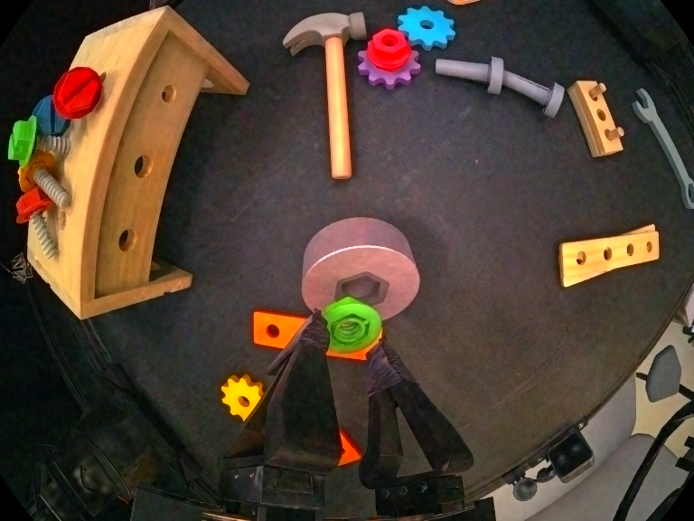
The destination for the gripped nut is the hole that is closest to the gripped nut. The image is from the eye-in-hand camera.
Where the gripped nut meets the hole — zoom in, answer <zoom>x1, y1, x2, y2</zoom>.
<zoom>250, 240, 400, 390</zoom>
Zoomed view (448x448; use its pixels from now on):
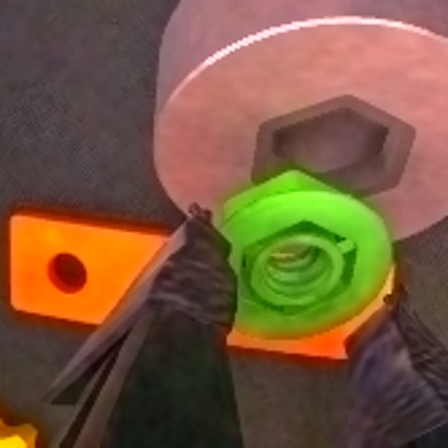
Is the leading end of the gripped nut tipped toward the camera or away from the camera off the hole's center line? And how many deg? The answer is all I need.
Away, 15°
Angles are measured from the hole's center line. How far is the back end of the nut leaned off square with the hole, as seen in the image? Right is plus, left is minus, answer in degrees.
8°
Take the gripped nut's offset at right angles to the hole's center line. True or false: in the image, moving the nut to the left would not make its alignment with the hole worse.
False
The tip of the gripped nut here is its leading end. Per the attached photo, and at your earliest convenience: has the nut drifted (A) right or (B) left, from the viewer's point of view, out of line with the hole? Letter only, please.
B
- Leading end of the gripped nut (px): (285, 230)
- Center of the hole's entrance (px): (332, 157)
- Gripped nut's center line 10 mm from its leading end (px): (295, 264)
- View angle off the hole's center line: 50°
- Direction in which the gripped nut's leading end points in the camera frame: [-0.17, -0.44, 0.88]
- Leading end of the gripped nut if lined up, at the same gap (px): (341, 225)
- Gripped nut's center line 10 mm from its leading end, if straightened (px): (289, 274)
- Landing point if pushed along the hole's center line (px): (280, 161)
